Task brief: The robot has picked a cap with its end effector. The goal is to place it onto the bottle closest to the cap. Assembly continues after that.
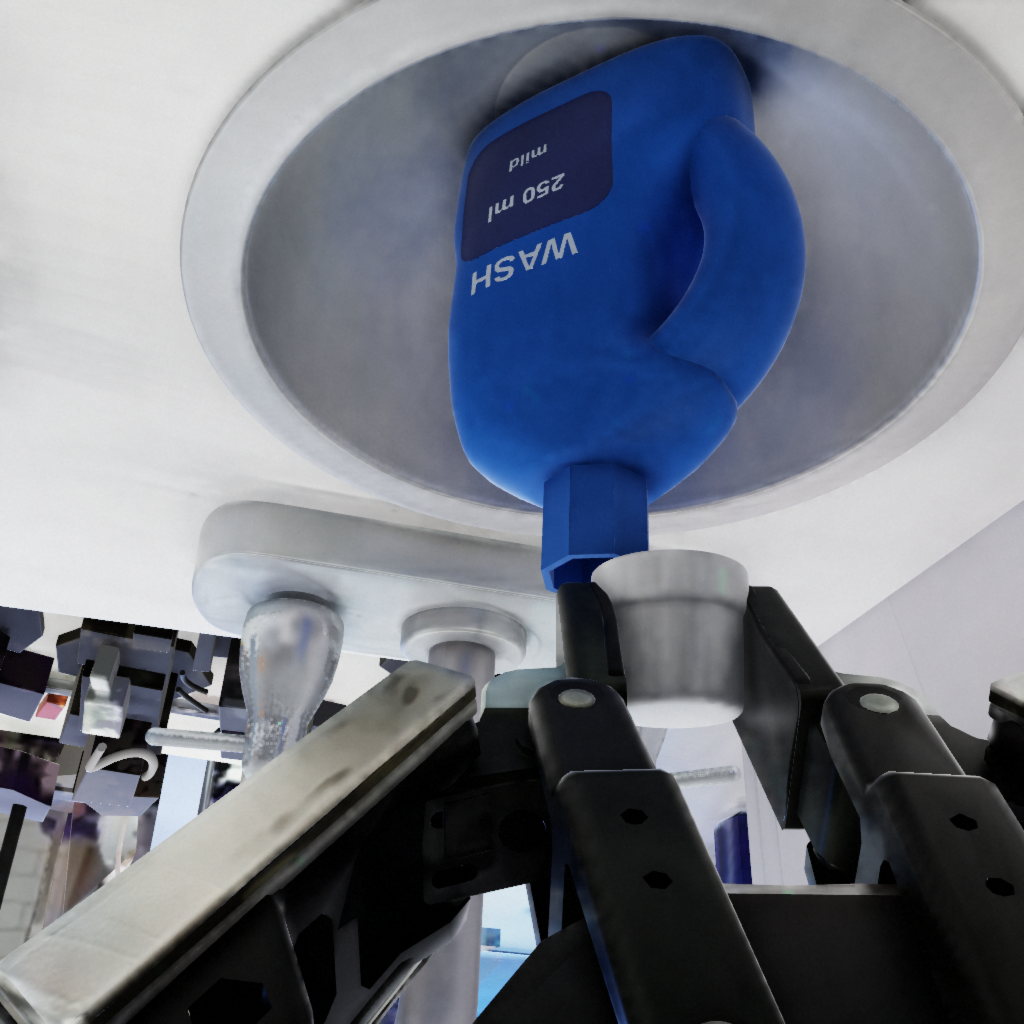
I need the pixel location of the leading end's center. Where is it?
[668, 576]

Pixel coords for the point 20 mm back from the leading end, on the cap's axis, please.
[672, 697]

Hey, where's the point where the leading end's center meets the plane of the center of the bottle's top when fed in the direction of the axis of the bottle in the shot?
[667, 544]

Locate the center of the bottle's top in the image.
[596, 579]

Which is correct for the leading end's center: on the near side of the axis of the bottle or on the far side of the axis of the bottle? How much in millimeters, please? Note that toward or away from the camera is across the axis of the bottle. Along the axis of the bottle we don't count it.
Near side, 13 mm

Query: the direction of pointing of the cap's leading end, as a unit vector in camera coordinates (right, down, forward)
[0.03, -0.92, 0.39]

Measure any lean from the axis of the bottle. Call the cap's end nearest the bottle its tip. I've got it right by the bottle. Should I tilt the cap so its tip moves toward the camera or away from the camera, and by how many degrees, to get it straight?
Tip away from the camera, 7°

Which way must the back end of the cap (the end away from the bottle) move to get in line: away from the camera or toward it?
Toward it

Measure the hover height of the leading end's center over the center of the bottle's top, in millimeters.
6 mm

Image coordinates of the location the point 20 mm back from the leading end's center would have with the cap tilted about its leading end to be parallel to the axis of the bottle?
[673, 692]

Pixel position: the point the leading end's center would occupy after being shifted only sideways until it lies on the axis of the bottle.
[596, 609]
